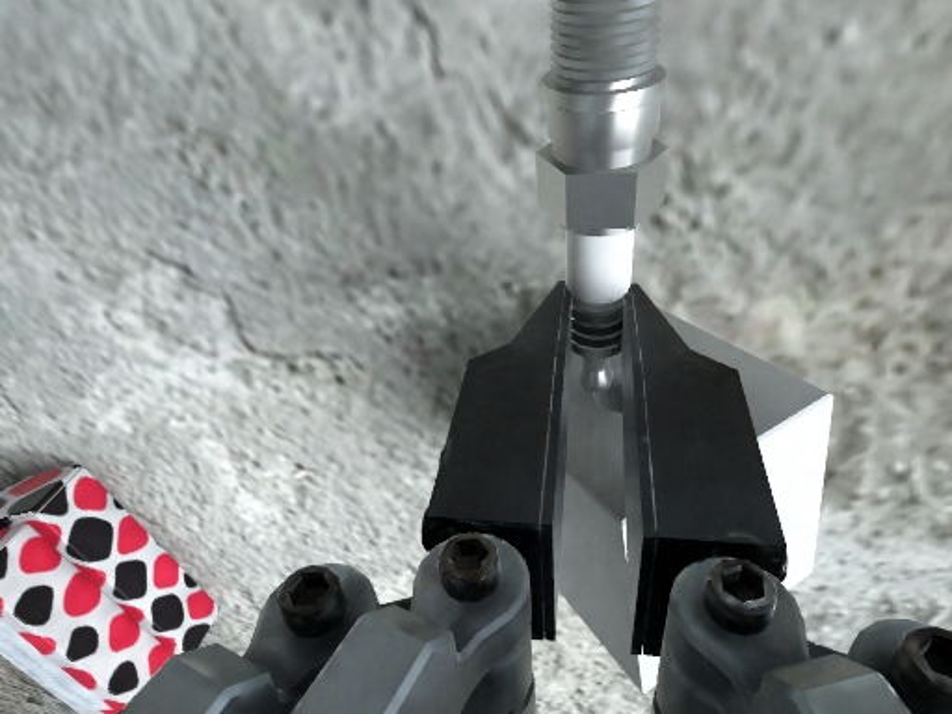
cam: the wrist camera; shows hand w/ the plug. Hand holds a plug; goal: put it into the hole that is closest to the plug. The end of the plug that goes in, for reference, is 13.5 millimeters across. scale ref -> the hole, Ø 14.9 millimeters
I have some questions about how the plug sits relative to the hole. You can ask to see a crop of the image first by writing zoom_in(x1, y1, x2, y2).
zoom_in(360, 60, 800, 500)
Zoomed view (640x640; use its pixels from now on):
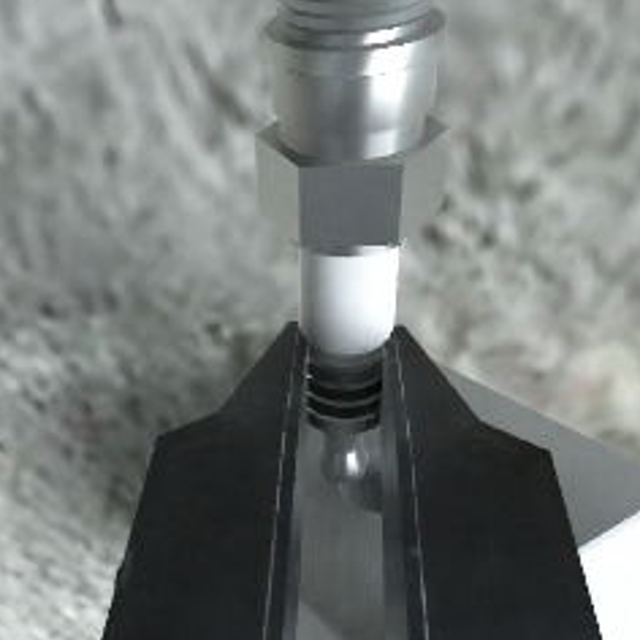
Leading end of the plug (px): (342, 469)
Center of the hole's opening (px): (396, 477)
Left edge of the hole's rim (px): (338, 482)
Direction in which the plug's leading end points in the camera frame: [0.10, 0.77, 0.63]
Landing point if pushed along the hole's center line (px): (346, 496)
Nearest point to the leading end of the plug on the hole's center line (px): (394, 449)
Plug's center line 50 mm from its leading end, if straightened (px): (287, 62)

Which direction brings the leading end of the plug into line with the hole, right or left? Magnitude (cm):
Right, 0.67 cm

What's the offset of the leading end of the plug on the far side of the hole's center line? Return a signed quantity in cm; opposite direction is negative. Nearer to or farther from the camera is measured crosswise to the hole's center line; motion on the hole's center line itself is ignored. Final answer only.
-0.30

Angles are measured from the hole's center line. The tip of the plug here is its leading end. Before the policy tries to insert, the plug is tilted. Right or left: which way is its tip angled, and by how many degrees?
Left, 6.8 degrees

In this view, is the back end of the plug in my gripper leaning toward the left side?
No

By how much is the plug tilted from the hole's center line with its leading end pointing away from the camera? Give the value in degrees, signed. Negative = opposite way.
5.3

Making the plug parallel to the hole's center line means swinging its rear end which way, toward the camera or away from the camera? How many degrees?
Away, 5.3 deg
